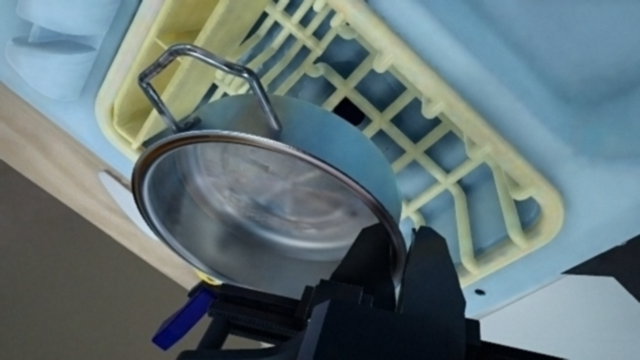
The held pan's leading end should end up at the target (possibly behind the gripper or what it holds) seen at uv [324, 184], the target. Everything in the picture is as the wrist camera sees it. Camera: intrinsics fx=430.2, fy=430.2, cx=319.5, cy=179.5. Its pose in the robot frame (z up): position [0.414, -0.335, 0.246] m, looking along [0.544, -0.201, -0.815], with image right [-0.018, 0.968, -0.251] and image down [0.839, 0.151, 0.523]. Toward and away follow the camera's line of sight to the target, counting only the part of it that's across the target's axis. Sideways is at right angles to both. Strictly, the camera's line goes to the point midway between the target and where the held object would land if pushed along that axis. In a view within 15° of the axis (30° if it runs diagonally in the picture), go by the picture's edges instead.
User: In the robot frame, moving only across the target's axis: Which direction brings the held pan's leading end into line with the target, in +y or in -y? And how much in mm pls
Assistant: +y, 10 mm

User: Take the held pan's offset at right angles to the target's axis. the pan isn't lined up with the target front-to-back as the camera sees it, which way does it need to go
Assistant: back, away from the camera

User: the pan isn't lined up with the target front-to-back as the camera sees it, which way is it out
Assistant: forward, toward the camera

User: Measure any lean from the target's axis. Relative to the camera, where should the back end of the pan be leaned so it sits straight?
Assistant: Toward the camera

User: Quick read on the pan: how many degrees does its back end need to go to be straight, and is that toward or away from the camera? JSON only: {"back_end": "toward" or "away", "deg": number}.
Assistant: {"back_end": "toward", "deg": 14}

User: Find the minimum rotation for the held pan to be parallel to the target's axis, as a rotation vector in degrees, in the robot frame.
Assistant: [-1, -15, 0]

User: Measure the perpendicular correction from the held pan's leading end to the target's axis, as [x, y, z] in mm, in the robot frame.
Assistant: [11.3, 10.3, 0.0]

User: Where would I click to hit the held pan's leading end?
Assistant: (289,180)

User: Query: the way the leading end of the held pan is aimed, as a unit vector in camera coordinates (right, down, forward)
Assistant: [0.26, -0.72, 0.65]

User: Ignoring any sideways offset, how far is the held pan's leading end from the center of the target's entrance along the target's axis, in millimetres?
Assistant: 18 mm

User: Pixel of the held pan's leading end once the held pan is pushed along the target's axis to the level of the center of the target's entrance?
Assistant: (302,159)

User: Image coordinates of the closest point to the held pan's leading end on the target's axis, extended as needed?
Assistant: (314,207)

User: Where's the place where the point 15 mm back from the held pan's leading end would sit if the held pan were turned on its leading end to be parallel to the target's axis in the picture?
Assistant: (277,201)
